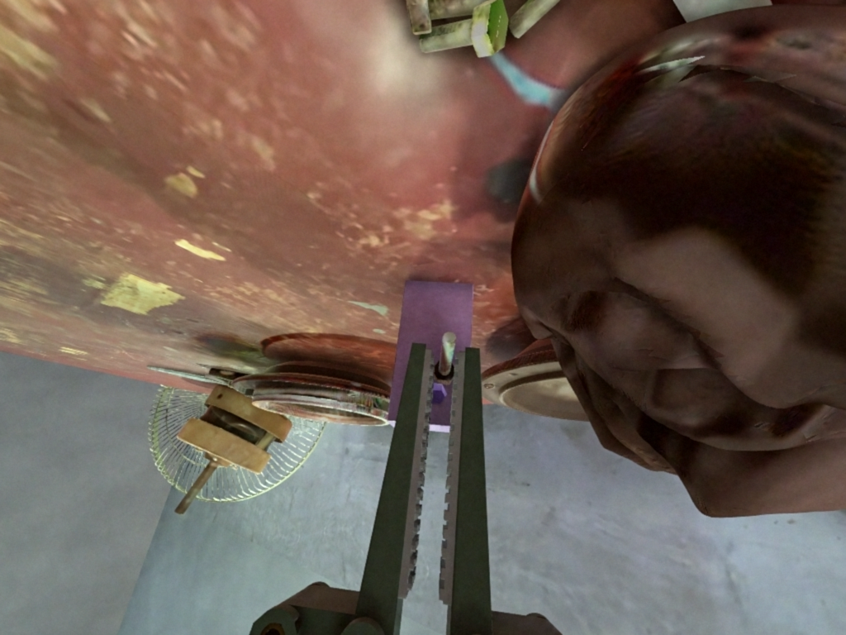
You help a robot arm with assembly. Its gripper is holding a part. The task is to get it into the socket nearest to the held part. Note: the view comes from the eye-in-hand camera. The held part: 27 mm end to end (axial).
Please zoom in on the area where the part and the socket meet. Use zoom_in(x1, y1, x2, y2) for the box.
zoom_in(370, 300, 490, 420)
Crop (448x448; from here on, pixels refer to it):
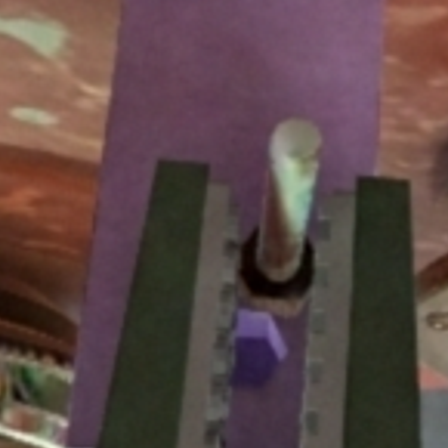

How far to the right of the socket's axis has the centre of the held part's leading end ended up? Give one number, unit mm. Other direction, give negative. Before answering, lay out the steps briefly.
Leading end at (275, 278), socket at (243, 347)
Gap along the axis ≈ 25.5 mm
Pushed straight in, it lands at (276, 334)
Its miss has a component of 33.8 px to the right
Scale that way ≈ 8.55 px/mm
Offset = 33.8 / 8.55 = 4.0 mm
So: +4.0

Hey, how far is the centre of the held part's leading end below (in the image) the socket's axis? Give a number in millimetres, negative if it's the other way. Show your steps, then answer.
Leading end at (275, 278), socket at (243, 347)
Gap along the axis ≈ 25.5 mm
Pushed straight in, it lands at (276, 334)
Its miss has a component of 12.7 px toward the top of the picture
Scale that way ≈ 8.54 px/mm
Offset = 12.7 / 8.54 = 1.5 mm
So: -1.5

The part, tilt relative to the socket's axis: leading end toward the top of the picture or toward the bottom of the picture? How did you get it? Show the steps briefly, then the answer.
Leading end at (275, 278)
20 mm back along its center line: (283, 179)
If it were straight, that would be at (274, 218)
The difference has a component of 40.6 px toward the top of the picture
At about 11.13 px/mm, that's 40.6 / 11.13 = 3.6 mm
Its tail end leans asin(3.6 / 20) = 10° that way, so its leading end points toward the bottom of the picture
So: down

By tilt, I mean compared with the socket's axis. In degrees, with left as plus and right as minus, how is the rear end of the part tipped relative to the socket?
-3°

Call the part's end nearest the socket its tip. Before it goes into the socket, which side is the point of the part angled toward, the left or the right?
It's angled toward the left.

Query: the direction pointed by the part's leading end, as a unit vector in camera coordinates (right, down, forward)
[0.01, 0.57, 0.82]

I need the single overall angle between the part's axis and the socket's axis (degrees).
11°
